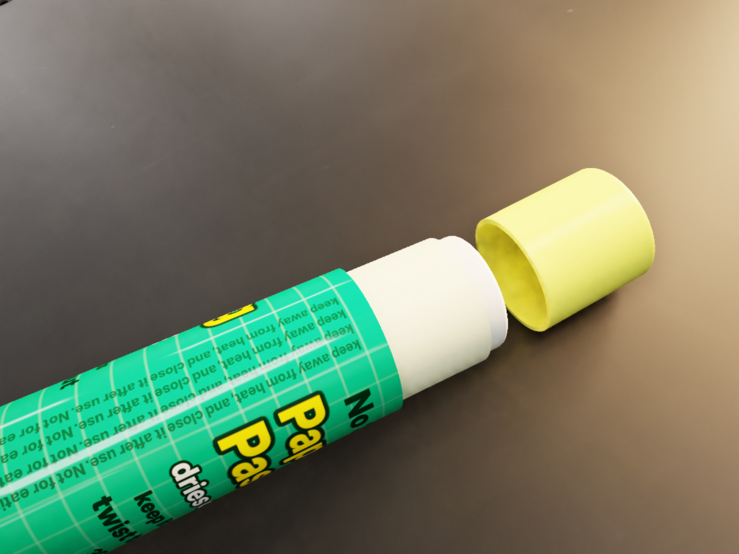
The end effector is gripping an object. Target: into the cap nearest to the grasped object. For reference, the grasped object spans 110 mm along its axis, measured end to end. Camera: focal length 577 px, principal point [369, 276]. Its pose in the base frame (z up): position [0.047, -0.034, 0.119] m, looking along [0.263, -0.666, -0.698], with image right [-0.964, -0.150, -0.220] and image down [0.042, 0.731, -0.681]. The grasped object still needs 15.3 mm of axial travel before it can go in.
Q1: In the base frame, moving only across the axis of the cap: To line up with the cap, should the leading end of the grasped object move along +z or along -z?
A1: -z

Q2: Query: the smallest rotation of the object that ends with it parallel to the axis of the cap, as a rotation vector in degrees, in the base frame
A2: [-4, 6, -1]

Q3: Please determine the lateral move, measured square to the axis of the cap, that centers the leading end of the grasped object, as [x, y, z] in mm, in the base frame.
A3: [5.7, -8.4, -14.2]

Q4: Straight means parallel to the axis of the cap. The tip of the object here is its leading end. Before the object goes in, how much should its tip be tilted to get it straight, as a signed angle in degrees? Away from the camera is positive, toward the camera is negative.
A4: -6°

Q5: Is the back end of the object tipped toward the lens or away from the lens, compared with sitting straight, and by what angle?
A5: Toward the lens, 6°

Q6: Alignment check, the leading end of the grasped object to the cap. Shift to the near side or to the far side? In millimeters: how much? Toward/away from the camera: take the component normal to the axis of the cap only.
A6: Far side, 17 mm

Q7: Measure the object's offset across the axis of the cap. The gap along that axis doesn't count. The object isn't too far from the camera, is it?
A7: No, it isn't.

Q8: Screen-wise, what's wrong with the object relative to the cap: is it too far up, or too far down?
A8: It's too far up on the screen.

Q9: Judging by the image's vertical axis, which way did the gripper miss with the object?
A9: Up

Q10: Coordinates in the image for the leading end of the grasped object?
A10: [473, 290]

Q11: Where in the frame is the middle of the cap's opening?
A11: [510, 276]

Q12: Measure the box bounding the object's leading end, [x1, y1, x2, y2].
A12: [441, 234, 509, 346]

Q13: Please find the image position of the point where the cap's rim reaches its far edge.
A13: [492, 285]

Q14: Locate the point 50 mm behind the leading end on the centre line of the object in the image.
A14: [243, 394]

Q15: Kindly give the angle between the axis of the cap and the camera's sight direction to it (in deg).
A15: 69°

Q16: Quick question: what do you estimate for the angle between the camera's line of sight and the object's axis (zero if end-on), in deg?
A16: 66°

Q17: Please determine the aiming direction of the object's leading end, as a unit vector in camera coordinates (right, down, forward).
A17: [0.89, -0.37, 0.25]

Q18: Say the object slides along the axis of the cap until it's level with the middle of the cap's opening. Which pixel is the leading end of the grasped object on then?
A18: [535, 257]
